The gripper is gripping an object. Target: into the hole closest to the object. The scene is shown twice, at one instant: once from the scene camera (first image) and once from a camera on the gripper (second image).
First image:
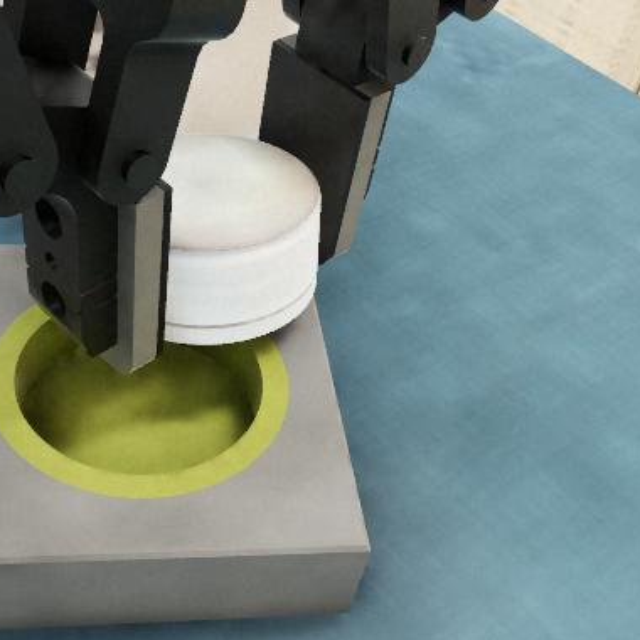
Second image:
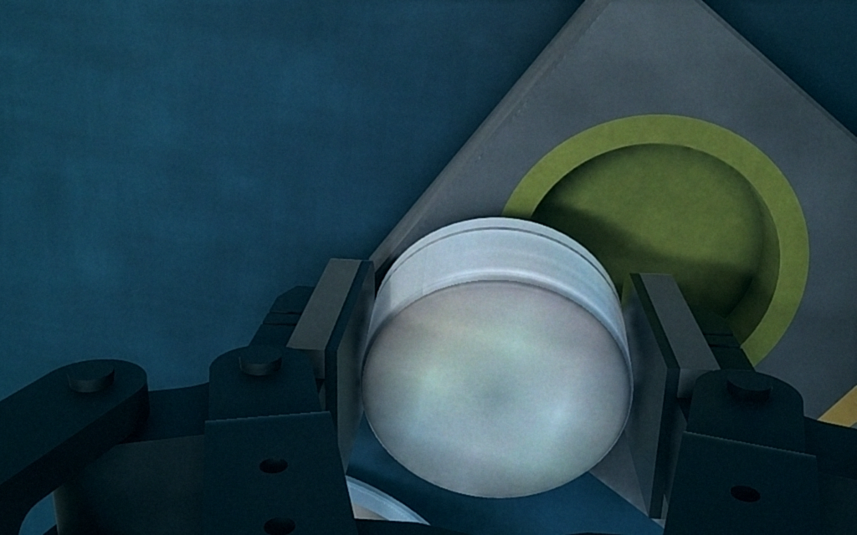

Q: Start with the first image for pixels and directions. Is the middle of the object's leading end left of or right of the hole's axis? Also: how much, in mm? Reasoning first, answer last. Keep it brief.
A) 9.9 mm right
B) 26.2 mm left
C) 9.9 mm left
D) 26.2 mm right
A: Leading end at x=205, y=275, hole at x=140, y=376
Gap along the axis ≈ 3.0 mm
Pushed straight in, it lands at x=204, y=287
Its miss has a component of 56.2 px right
Scale that way ≈ 5.65 px/mm
Offset = 56.2 / 5.65 = 9.9 mm
So: A
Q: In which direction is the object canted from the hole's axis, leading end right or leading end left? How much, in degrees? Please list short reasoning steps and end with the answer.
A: Leading end at x=205, y=275
10 mm back along its center line: x=204, y=228
If it were straight, that would be at x=210, y=232
The difference has a component of 5.3 px left
At about 5.66 px/mm, that's 5.3 / 5.66 = 0.9 mm
Its back end leans asin(0.9 / 10) = 5° that way, so its leading end points right
So: right, 5 degrees
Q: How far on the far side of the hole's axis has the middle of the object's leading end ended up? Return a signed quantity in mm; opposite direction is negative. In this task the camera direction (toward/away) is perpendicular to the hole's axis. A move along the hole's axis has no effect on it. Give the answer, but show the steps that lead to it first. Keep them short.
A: The first image: leading end at x=205, y=275, hole at x=140, y=376
The second image: leading end at x=496, y=329, hole at x=647, y=269
Let g be the gap along the axis, d the offset away from the first image's camera, and s the offset to the right in the first image
s ≈ 9.9 mm
In the first image it looks 19.2 mm out along the axis: 0.68 g + 0.73 d - 0.03 s = 19.2
In the second image it looks -25.9 mm across the axis (right is positive): -0.93 d - 0.36 s = -25.9
Solving: g = 2.9 mm, d = 24.0 mm
So: 24.0
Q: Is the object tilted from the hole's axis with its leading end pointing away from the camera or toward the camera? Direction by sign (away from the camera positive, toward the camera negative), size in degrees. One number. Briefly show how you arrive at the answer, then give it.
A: If it were straight, the object would be seen about 49° from end-on
It's seen about 55° from end-on
Its back end leans 55 - 49 = 6° away from the camera, so its leading end points toward the camera
So: -6
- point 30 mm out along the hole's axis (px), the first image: x=147, y=236
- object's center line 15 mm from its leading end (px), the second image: x=495, y=382
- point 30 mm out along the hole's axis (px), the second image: x=679, y=350
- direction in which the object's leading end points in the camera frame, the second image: [0.07, -0.48, 0.87]
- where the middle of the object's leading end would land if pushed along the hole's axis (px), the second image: x=496, y=321
